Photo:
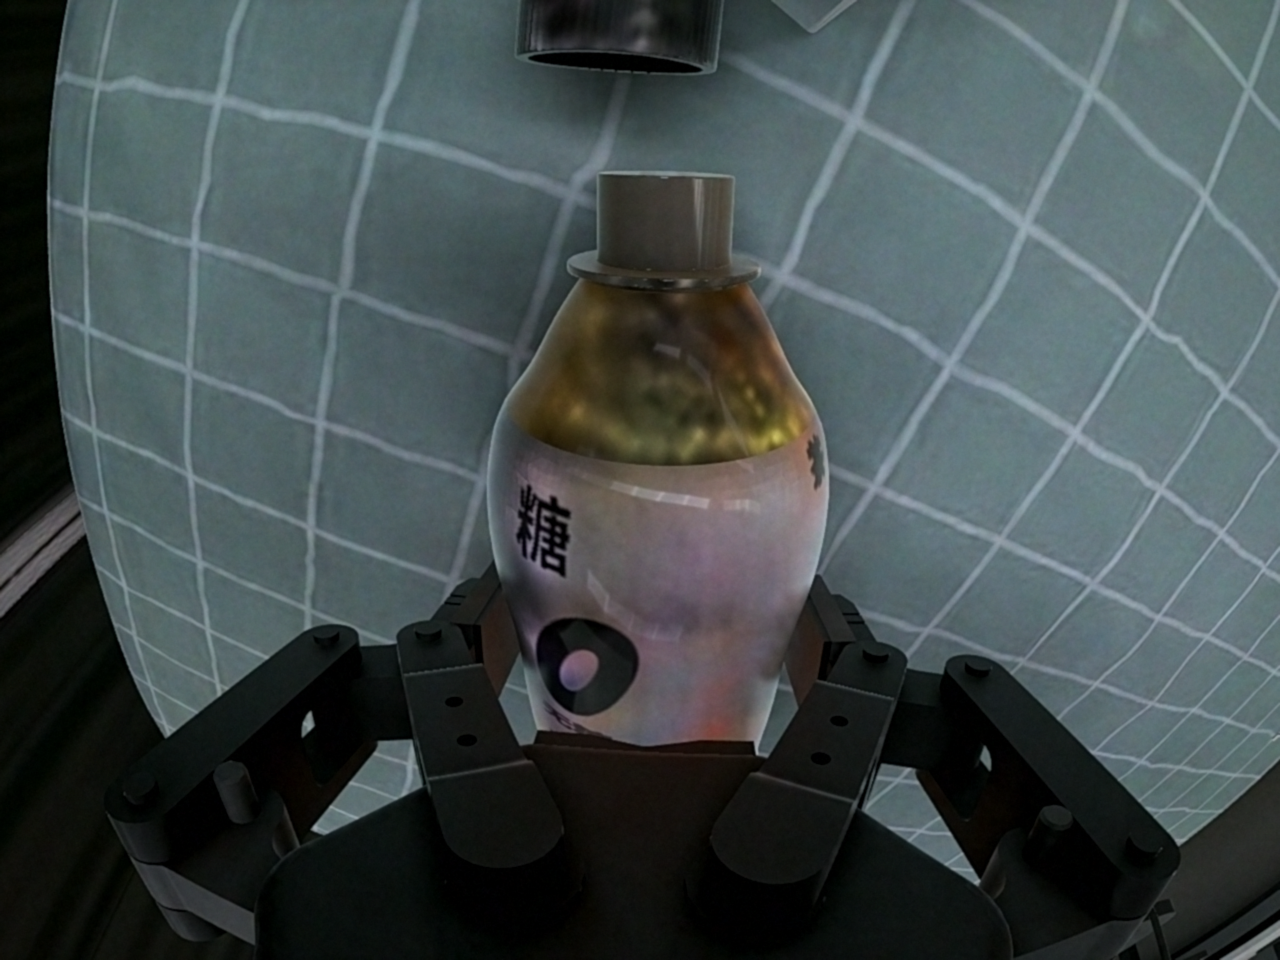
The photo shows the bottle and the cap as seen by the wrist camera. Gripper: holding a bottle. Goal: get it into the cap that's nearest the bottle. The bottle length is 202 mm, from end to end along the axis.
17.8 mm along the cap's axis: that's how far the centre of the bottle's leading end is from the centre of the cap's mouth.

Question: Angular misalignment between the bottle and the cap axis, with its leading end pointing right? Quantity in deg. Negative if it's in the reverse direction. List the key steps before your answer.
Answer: Leading end at (666, 172)
50 mm back along its center line: (660, 449)
If it were straight, that would be at (640, 444)
The difference has a component of 20.1 px right
At about 5.32 px/mm, that's 20.1 / 5.32 = 3.8 mm
Its tail end leans asin(3.8 / 50) = 4° that way, so its leading end points left
Final answer: -4
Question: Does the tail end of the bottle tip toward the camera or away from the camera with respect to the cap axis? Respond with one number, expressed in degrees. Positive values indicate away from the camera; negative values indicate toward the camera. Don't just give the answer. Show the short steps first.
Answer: Leading end at (666, 172)
50 mm back along its center line: (660, 449)
If it were straight, that would be at (640, 444)
The difference has a component of 3.8 px toward the camera
At about 2.55 px/mm, that's 3.8 / 2.55 = 1.5 mm
Its tail end leans asin(1.5 / 50) = 2° that way, so its leading end points away from the camera
Final answer: -2
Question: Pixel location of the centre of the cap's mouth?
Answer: (615, 62)
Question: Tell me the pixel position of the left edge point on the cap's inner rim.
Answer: (527, 59)
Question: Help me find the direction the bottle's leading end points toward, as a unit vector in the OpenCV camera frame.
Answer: [0.01, -0.87, -0.50]
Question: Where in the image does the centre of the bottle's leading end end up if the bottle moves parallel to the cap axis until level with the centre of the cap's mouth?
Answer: (676, 66)
